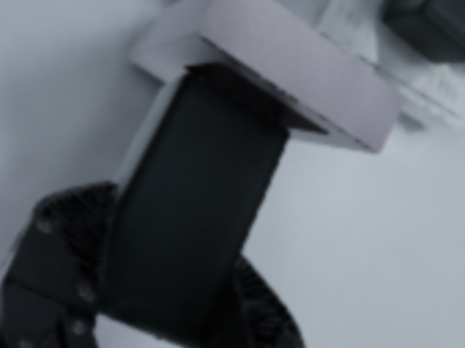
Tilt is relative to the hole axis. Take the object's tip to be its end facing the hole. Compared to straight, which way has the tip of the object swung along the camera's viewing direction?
Away from the camera
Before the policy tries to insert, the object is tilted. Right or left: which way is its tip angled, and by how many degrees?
Left, 3 degrees
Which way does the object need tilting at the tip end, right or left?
Right
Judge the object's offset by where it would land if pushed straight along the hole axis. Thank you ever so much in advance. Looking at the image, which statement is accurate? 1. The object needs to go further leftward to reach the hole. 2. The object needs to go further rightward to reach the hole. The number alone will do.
2
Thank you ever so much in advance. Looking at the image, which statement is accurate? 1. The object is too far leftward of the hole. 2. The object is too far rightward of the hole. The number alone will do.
1
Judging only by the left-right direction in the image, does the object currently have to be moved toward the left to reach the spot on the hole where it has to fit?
No
